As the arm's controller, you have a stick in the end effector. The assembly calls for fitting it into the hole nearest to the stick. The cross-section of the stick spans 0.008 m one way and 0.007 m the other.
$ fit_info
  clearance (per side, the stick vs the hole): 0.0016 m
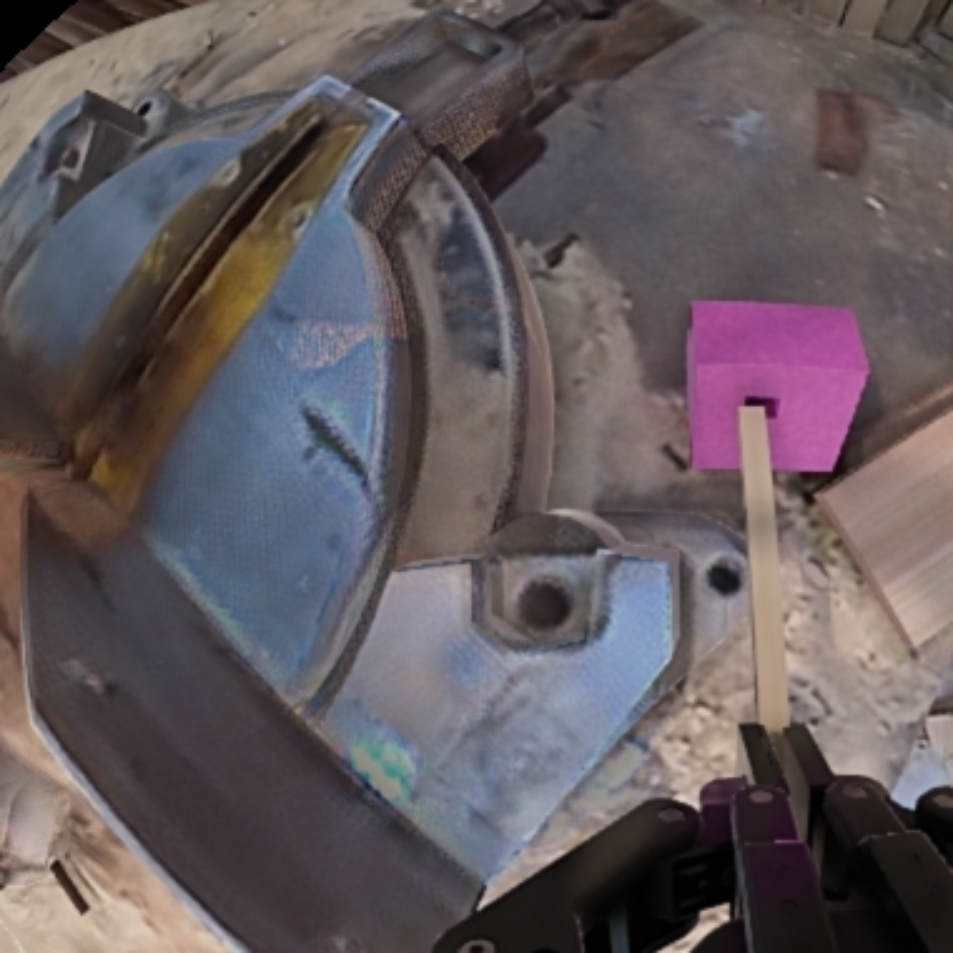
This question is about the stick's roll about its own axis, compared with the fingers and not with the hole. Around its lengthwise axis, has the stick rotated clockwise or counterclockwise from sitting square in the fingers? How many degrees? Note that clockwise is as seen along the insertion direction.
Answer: Can't tell exactly from this view: probably between 3° clockwise and 34° counterclockwise. A closer look or another angle would help.
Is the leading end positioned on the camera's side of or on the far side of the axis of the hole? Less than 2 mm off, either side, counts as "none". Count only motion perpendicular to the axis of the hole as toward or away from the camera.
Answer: camera's side
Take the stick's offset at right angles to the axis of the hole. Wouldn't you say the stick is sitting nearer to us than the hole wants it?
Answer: Yes
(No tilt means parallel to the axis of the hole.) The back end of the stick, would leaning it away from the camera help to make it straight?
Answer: No
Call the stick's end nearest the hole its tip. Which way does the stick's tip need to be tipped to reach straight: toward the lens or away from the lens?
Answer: Away from the lens, by 6°.
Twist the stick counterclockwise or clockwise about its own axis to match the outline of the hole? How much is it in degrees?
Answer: Hard to tell from this view: probably between 34° clockwise and 3° counterclockwise. I'd look again from closer, or from another side.
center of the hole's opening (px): (761, 407)
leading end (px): (750, 412)
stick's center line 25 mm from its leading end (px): (756, 480)
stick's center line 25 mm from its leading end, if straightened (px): (757, 476)
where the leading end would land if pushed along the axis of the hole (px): (749, 401)
